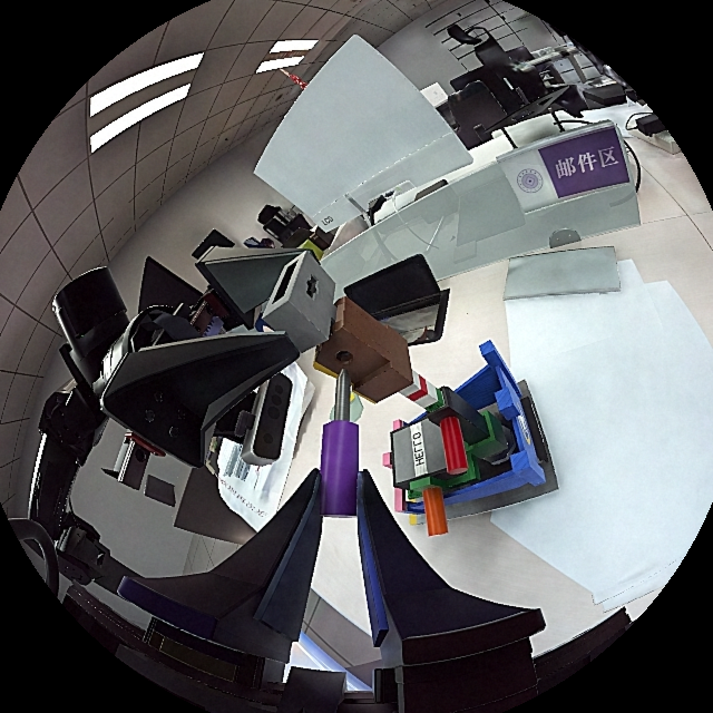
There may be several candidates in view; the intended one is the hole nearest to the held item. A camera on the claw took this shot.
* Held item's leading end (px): (344, 370)
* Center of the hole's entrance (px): (343, 357)
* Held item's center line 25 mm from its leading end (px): (342, 417)
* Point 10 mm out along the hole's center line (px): (342, 373)
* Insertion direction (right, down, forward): [0.01, -0.74, 0.67]
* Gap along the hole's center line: 2.8 mm
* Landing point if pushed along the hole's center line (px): (344, 366)
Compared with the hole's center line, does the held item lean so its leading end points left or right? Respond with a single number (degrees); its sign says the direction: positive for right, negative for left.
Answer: 0
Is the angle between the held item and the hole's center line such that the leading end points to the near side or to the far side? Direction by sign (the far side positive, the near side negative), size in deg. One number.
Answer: -4
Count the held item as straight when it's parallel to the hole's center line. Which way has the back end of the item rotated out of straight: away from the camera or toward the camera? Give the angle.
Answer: Away from the camera, 4°
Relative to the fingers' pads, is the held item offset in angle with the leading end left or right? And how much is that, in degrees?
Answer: 0°
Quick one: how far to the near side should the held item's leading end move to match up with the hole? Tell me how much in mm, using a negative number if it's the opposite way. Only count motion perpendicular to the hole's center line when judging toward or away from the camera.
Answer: 6.7
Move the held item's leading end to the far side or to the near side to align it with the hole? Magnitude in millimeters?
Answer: 6.7 mm to the near side
